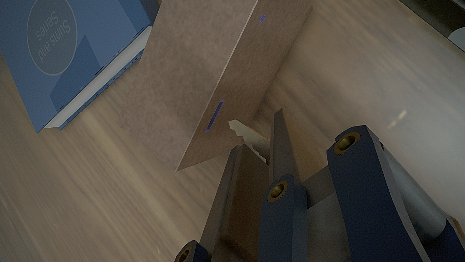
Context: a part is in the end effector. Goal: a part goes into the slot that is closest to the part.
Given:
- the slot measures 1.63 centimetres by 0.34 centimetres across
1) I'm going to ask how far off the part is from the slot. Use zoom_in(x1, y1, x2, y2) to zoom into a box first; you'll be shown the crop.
zoom_in(180, 40, 290, 150)
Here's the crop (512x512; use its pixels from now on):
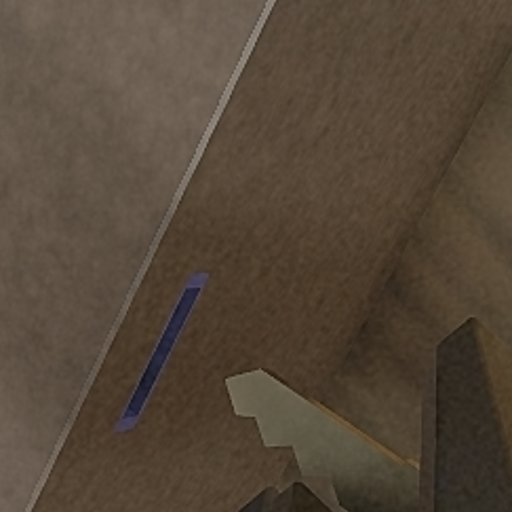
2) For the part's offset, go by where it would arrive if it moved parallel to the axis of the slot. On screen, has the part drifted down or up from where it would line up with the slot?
Up
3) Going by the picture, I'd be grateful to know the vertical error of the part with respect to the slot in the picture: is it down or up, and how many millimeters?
Up, 2.1 mm
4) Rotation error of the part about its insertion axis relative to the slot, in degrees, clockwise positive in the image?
+3
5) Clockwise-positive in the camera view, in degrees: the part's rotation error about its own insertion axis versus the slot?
3°
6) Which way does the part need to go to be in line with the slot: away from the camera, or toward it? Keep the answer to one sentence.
It needs to go away from the camera.
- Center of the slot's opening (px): (161, 353)
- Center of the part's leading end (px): (230, 377)
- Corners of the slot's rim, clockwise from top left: (185, 288), (201, 287), (137, 415), (121, 418)
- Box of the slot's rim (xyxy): [121, 287, 201, 418]
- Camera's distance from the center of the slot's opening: 15.6 cm
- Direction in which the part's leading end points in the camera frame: [-0.75, -0.55, 0.37]
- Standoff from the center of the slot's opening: 9.5 mm
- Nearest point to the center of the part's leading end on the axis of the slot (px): (229, 400)
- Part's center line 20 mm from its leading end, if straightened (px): (385, 484)
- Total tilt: 2 degrees
